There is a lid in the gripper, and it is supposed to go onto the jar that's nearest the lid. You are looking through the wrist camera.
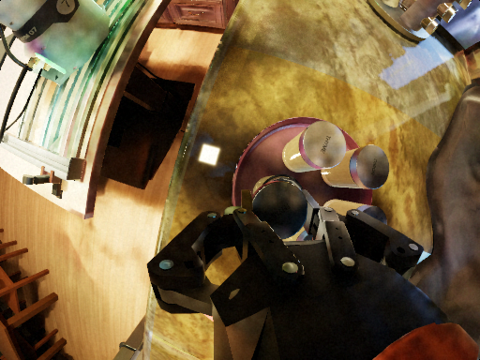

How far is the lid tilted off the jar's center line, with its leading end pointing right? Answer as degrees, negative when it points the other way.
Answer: 0

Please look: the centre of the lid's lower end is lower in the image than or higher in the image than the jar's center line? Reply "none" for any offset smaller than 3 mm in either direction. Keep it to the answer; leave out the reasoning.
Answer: lower

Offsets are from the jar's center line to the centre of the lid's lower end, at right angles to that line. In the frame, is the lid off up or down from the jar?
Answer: down

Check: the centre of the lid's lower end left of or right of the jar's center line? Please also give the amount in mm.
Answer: 9.3 mm left

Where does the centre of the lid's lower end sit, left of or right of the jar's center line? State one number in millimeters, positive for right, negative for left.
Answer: -9.3
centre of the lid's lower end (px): [276, 208]
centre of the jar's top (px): [284, 199]
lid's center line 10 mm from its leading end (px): [279, 210]
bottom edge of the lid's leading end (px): [275, 235]
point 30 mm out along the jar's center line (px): [293, 203]
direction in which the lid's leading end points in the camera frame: [-0.01, -0.01, 1.00]
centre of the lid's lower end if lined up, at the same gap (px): [288, 201]
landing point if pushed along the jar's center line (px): [273, 206]
